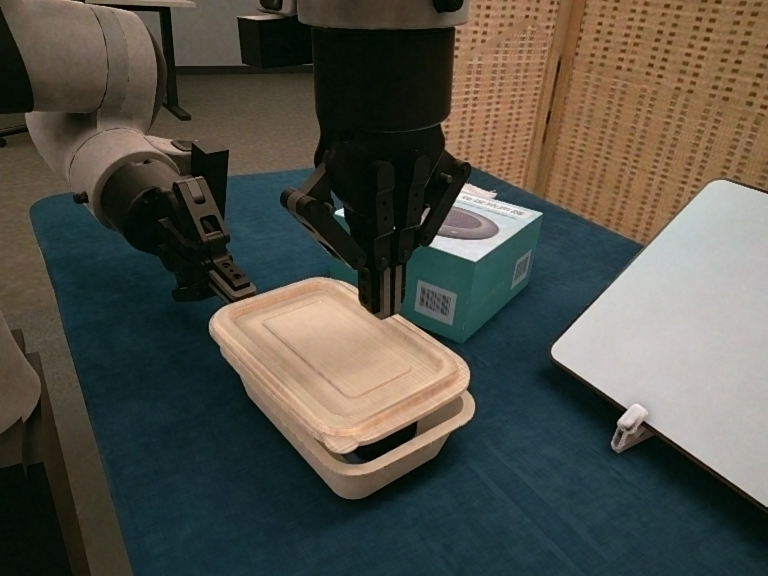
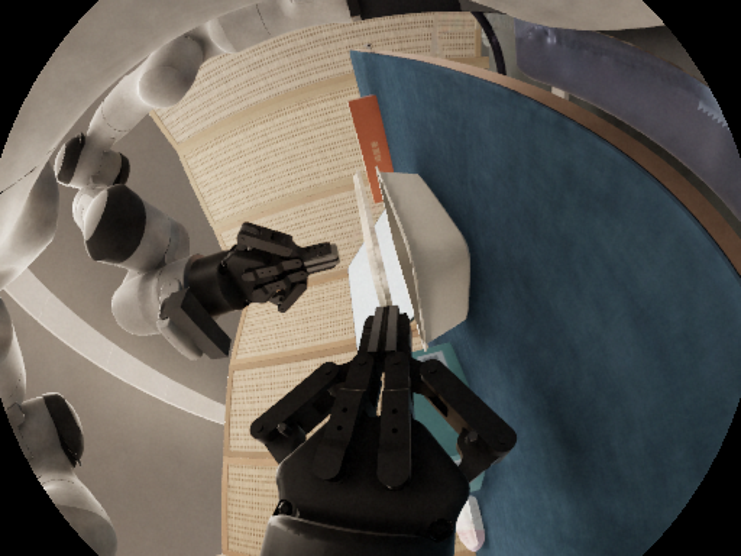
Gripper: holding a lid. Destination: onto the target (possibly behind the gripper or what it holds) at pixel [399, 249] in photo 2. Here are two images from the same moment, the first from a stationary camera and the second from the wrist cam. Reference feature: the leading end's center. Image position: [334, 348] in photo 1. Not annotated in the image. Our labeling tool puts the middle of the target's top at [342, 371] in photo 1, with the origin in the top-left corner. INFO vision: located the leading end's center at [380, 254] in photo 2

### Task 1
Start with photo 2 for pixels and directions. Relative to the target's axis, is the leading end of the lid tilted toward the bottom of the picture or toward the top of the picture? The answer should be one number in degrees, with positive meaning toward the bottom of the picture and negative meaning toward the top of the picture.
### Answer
1
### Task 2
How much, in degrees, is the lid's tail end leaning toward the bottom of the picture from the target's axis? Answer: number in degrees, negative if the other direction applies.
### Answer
-1
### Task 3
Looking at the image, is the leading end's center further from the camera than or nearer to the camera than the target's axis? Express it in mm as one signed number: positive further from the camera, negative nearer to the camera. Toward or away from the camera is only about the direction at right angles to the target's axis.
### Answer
-7.2
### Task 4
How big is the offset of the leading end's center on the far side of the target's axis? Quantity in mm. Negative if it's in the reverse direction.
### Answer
-7.2
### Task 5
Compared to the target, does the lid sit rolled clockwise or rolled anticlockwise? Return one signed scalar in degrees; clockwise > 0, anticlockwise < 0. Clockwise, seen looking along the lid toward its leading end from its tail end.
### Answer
-1
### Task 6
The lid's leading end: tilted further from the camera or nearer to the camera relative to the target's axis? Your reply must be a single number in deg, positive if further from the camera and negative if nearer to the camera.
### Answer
1
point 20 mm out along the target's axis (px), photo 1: [343, 348]
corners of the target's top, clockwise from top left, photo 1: [205, 338], [340, 296], [494, 407], [344, 489]
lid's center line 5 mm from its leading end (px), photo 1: [334, 342]
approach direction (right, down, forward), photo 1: [-0.08, 0.88, 0.47]
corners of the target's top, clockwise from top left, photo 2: [373, 159], [412, 258], [427, 363], [393, 246]
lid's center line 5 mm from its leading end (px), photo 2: [375, 256]
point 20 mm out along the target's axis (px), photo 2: [379, 254]
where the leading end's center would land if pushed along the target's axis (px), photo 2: [399, 250]
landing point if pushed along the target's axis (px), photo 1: [333, 369]
